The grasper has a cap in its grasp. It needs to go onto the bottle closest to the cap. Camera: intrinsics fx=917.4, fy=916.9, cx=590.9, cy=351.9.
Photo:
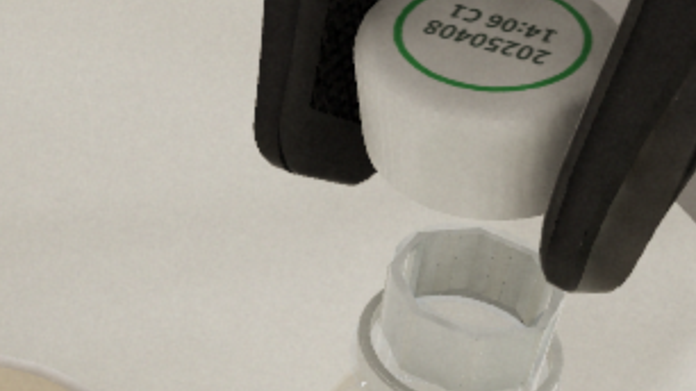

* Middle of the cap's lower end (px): (493, 136)
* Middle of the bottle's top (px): (479, 275)
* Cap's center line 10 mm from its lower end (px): (493, 66)
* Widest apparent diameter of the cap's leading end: 254 px
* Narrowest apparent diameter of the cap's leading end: 158 px
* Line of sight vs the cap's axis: 52.4 deg
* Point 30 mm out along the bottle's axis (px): (526, 87)
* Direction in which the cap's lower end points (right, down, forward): [-0.09, 0.63, 0.77]
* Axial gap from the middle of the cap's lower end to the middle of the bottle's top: 0.024 m
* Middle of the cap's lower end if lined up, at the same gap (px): (515, 132)
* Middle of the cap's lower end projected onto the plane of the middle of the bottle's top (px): (460, 281)
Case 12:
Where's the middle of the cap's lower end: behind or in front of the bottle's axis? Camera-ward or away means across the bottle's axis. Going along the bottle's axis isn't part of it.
In front
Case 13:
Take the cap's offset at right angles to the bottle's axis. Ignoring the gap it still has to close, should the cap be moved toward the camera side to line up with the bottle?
No
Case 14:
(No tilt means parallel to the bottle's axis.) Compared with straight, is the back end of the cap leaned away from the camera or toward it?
Toward the camera
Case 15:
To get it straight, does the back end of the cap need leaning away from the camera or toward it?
Away from the camera
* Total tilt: 13.3 deg
